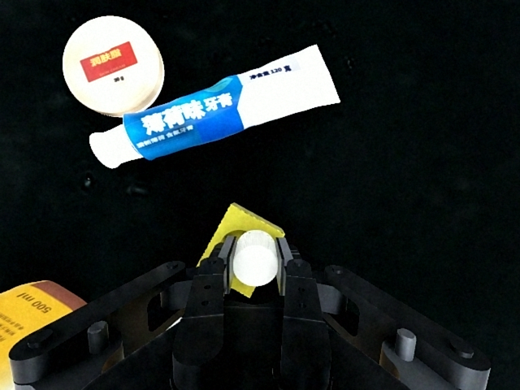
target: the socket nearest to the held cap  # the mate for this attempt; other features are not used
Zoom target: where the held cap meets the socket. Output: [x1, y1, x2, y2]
[170, 190, 300, 320]
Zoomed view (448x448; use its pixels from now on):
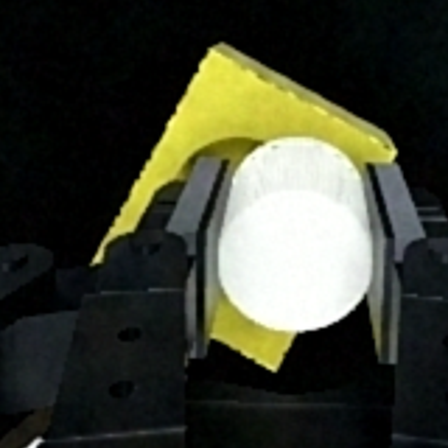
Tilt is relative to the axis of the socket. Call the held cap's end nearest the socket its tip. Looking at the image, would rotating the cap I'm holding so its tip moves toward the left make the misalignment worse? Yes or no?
Yes
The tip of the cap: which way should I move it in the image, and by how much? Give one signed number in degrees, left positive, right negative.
-3°
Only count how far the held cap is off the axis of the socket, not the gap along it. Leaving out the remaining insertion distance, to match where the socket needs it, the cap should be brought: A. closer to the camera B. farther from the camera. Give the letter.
B
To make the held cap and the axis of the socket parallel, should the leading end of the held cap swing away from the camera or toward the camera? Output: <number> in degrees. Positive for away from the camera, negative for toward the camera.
+12
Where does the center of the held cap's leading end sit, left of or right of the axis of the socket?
Right
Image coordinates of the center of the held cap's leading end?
(297, 199)
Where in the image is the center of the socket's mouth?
(238, 206)
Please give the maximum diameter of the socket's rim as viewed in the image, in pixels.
140
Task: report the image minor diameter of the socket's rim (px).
138
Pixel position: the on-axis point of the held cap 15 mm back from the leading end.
(296, 236)
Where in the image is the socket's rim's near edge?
(252, 138)
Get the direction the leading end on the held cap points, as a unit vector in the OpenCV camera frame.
[-0.01, -0.23, 0.97]
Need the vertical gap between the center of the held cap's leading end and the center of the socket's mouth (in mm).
5.5
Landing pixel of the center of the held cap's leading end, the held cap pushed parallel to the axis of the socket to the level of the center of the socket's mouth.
(297, 193)
